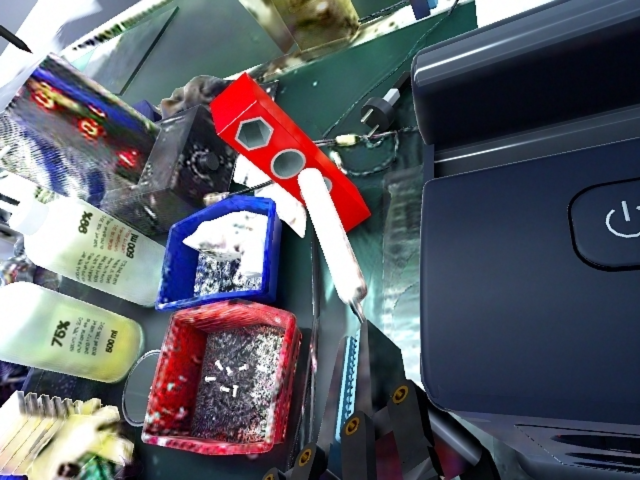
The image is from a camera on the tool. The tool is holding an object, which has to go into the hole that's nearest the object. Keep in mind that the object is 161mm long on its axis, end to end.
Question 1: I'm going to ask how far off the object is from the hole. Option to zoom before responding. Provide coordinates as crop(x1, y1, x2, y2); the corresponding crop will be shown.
crop(240, 110, 390, 260)
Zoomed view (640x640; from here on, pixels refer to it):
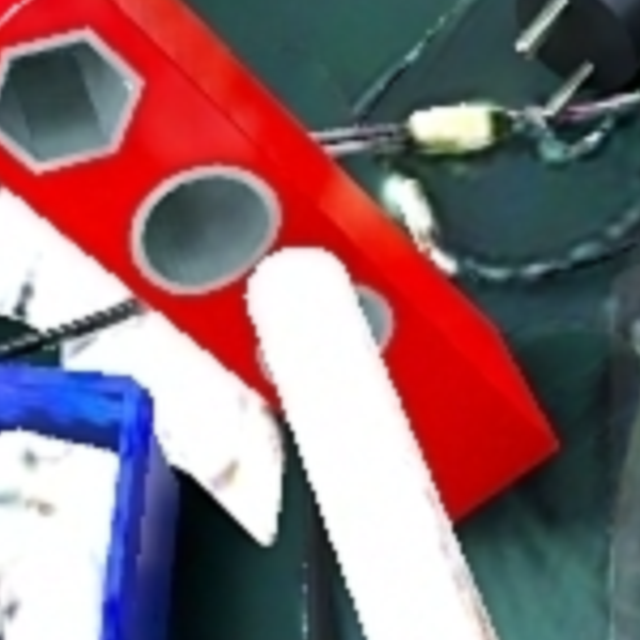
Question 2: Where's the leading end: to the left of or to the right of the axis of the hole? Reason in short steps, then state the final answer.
Leading end at (291, 278), hole at (205, 232)
Gap along the axis ≈ 18.2 mm
Pushed straight in, it lands at (261, 212)
Its miss has a component of 59.8 px right
Scale that way ≈ 5.84 px/mm
Offset = 59.8 / 5.84 = 10.2 mm
=> right
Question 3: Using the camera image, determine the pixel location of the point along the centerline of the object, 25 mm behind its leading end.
(331, 378)
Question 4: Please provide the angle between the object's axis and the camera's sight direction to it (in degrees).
41
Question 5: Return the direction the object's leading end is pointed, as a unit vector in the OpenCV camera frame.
[-0.27, -0.72, 0.64]
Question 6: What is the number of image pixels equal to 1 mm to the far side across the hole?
4.6
